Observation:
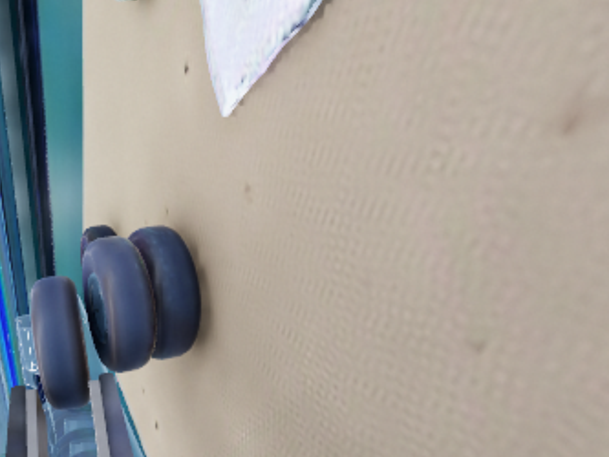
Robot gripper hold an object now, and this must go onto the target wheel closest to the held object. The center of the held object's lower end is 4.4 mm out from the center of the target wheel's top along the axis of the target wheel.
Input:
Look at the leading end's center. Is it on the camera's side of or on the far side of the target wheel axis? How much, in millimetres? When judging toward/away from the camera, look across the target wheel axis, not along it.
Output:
Unclear from this view: probably between 7.0 mm to the camera's side and 6.0 mm to the far side. I'd look again from closer, or from another side.
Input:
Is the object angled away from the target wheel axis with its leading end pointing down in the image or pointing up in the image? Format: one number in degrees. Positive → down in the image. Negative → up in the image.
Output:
1.3
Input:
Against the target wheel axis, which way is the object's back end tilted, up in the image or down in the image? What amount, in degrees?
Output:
1.3° up
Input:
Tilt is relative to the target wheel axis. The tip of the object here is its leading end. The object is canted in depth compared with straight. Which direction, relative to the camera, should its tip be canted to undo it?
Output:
Away from the camera
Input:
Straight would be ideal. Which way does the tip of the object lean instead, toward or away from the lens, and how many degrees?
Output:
Toward the lens, 10.4°
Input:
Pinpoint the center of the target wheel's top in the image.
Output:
(94,308)
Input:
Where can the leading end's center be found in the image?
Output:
(84,339)
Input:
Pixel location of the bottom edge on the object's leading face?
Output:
(93,400)
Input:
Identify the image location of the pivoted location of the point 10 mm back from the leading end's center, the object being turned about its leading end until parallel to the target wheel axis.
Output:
(54,345)
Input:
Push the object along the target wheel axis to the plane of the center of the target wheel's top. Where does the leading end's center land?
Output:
(97,337)
